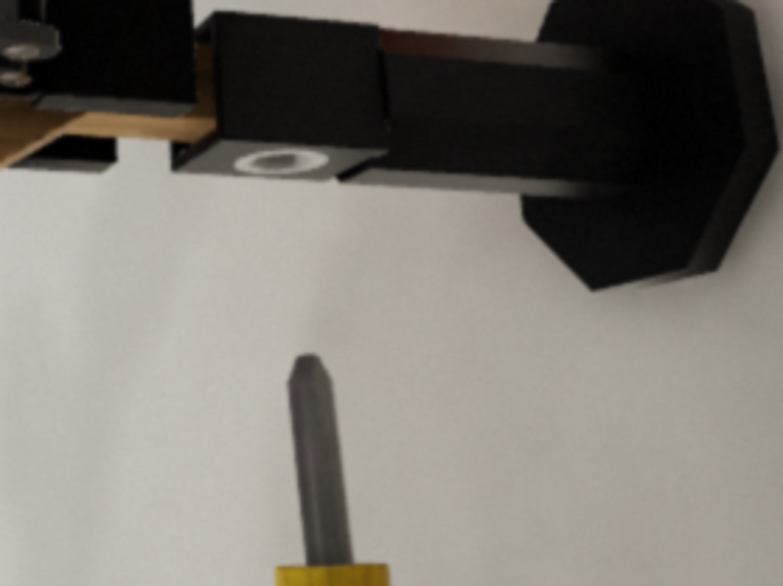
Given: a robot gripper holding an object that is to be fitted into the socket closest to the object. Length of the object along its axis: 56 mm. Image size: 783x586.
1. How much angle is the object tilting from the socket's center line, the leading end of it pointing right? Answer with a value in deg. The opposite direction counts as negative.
-2.0
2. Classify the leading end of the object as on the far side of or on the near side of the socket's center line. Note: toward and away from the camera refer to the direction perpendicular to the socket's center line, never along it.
near side
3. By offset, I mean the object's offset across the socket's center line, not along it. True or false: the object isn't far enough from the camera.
True
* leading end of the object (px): (307, 355)
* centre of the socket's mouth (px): (280, 162)
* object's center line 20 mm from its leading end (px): (323, 502)
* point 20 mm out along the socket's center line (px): (290, 292)
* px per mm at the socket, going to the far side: 1.6
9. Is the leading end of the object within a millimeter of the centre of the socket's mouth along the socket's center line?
no
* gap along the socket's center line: 30 mm
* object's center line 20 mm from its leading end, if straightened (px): (318, 502)
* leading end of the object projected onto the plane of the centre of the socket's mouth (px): (291, 151)
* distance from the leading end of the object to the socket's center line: 6 mm
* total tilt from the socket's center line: 2.0 degrees
